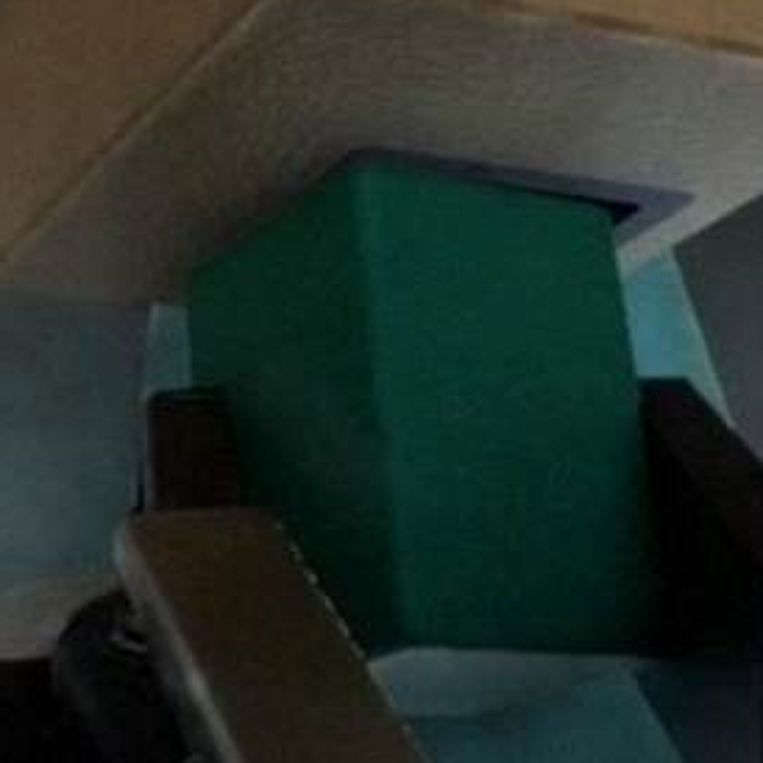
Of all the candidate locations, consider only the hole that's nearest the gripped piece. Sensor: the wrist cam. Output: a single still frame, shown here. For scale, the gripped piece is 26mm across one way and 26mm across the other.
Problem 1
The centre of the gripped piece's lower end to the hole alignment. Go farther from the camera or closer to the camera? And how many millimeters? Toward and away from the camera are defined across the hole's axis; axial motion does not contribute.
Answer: 8.8 mm farther
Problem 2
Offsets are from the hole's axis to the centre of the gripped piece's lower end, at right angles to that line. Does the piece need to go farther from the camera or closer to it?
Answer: Farther from the camera, by 8.8 mm.
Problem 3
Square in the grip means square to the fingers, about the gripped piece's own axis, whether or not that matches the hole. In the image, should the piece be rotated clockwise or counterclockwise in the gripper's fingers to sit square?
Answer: counterclockwise
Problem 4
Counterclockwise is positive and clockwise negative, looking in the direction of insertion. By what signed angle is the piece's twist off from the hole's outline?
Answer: -6°
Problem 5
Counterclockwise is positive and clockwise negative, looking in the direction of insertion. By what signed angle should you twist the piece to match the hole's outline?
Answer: +6°
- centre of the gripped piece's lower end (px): (391, 237)
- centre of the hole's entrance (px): (430, 246)
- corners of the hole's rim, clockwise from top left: (224, 284), (374, 165), (649, 205), (477, 312)
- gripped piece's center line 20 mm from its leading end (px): (419, 475)
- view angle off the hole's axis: 69 degrees
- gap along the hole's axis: 2.3 mm
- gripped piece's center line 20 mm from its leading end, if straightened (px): (418, 475)
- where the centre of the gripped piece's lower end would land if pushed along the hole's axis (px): (388, 211)
